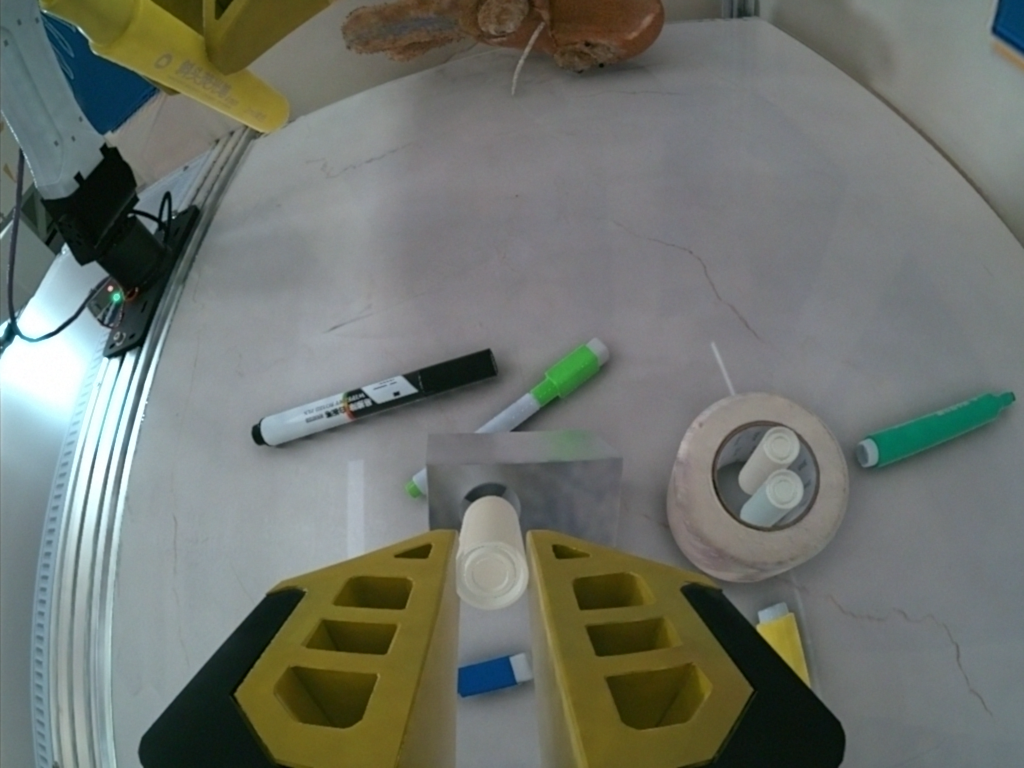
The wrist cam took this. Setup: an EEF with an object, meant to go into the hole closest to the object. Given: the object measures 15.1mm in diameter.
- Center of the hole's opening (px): [490, 510]
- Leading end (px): [491, 522]
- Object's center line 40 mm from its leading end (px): [490, 574]
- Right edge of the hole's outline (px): [520, 503]
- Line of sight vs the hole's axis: 24.8°
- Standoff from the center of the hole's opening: 2.8 mm
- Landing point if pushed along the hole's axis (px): [489, 518]
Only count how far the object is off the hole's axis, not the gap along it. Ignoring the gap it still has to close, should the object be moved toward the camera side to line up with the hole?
Yes
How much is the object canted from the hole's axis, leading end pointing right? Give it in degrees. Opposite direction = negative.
+3.8
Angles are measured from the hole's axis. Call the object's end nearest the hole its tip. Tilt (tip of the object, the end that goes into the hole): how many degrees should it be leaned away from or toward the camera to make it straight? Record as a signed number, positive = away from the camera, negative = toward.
-12.0°
